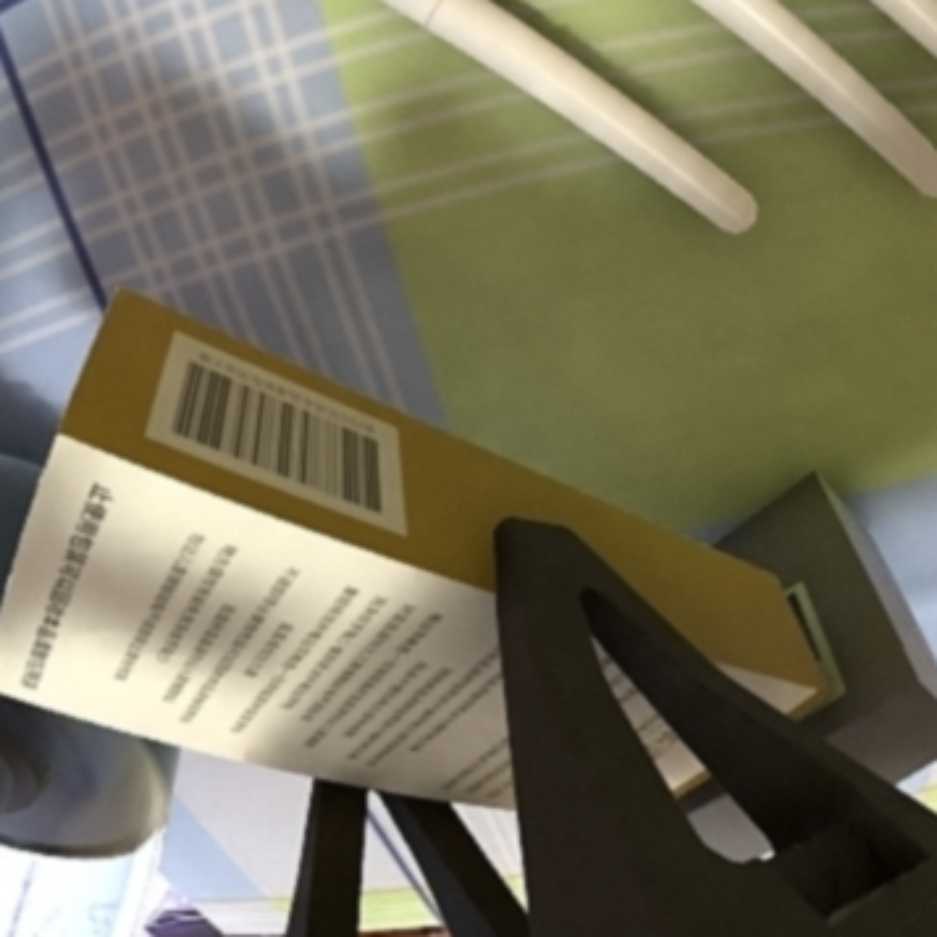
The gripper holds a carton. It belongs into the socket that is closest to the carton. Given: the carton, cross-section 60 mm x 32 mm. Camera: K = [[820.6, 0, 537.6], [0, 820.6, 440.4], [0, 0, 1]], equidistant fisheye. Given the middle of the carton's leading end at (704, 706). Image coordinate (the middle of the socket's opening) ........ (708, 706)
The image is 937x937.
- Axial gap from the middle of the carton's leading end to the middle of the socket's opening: 7.8 mm
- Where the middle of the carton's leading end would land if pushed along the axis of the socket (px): (724, 719)

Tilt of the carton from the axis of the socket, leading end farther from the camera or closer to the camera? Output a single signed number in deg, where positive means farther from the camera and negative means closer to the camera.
+5

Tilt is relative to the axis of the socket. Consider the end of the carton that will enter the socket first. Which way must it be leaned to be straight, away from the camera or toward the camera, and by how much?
Toward the camera, 5°

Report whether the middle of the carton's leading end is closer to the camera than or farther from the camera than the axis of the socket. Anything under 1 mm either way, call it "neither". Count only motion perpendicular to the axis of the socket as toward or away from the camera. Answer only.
Closer

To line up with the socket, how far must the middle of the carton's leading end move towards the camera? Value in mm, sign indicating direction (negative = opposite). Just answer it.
-6.8

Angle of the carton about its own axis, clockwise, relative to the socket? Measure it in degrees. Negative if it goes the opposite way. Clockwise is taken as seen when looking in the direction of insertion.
+1

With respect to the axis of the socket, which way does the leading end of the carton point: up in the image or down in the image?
Up

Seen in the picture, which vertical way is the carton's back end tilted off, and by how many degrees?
Down, 14°
